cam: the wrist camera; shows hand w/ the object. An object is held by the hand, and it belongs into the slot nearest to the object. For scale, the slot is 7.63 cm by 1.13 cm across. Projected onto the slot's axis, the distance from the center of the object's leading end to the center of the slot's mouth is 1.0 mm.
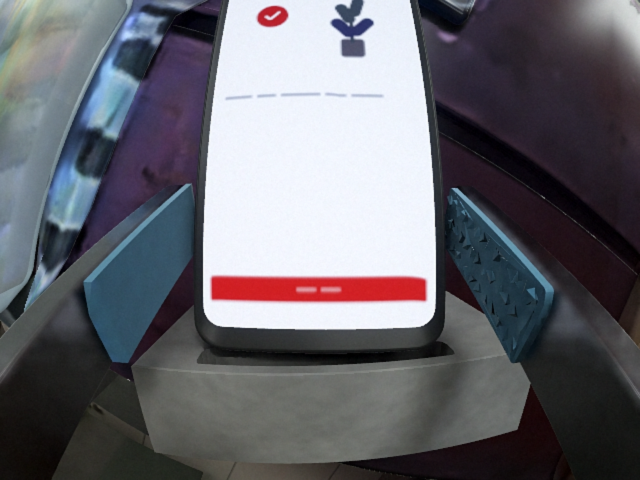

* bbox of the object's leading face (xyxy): [209, 344, 430, 355]
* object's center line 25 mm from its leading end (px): (318, 266)
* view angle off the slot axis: 64°

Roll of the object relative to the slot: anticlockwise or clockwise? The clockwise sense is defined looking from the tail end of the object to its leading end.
clockwise
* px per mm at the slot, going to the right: 3.4
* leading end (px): (318, 350)

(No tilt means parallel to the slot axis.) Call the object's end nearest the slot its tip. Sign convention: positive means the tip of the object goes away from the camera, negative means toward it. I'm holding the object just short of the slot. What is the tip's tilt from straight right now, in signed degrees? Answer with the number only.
-10

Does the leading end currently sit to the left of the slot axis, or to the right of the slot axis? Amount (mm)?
2.6 mm left

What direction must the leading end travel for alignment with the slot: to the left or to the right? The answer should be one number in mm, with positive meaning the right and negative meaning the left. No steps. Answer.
+2.6
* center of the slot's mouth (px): (328, 356)

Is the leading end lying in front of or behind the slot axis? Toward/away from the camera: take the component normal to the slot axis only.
behind

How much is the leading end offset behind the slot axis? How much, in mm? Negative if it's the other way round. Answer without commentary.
+1.6

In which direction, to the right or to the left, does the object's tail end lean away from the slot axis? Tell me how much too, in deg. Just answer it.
0°
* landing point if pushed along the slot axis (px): (319, 353)
